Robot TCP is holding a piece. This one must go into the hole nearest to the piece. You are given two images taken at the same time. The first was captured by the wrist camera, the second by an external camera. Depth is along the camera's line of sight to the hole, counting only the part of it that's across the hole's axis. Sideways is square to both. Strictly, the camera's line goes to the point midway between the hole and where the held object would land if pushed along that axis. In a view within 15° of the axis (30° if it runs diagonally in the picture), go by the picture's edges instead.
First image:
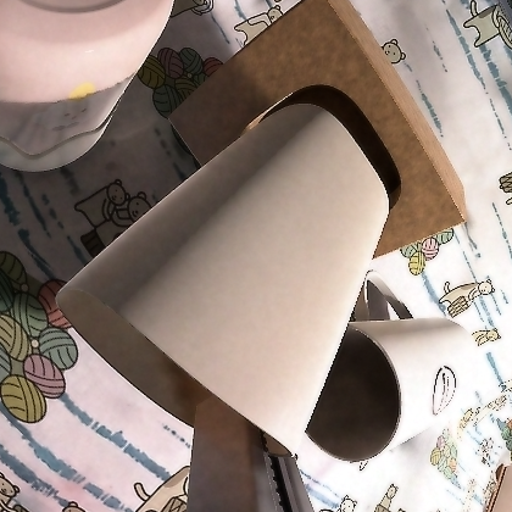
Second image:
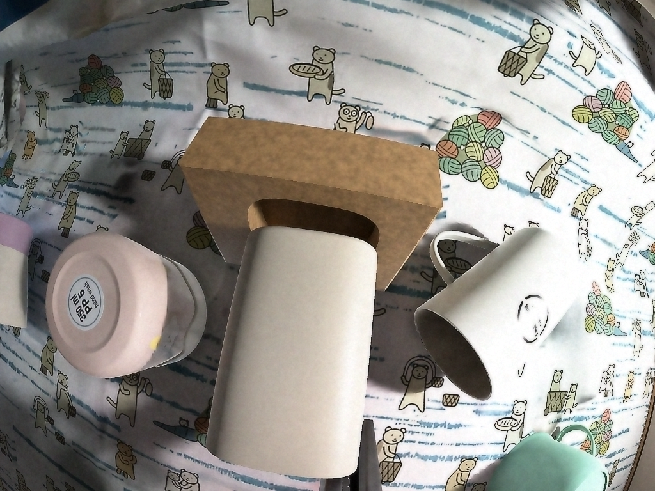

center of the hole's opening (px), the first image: (314, 170)
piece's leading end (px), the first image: (306, 181)
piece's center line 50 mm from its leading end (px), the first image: (248, 257)
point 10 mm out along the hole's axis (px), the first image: (306, 180)
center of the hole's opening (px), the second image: (311, 241)
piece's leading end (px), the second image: (312, 253)
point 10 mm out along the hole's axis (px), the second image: (308, 258)
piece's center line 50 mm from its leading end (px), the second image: (297, 346)
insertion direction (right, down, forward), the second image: [0.16, -0.86, 0.48]
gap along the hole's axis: 5.1 mm
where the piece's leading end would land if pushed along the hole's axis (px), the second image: (314, 245)
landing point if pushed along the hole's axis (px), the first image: (309, 176)
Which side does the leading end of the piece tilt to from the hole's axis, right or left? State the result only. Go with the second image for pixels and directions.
left
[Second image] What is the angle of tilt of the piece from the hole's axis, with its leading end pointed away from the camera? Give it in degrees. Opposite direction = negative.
-7
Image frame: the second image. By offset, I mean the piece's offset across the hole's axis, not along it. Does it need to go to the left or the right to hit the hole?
left
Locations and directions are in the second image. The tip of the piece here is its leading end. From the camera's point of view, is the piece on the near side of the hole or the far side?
The far side.
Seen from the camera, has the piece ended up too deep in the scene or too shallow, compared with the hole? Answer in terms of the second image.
Too deep
